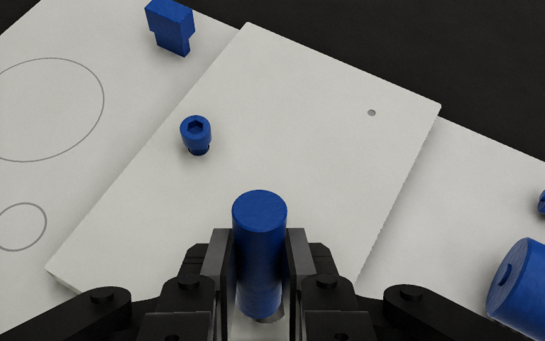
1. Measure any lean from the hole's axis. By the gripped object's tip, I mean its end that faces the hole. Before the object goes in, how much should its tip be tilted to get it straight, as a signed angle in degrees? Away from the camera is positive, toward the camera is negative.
+15°
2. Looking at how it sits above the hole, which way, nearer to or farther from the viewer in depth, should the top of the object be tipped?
Toward the viewer
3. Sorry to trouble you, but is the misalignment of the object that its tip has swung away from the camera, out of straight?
No
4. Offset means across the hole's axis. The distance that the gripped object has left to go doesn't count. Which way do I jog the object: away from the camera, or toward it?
away
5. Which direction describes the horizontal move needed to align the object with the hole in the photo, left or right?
Right
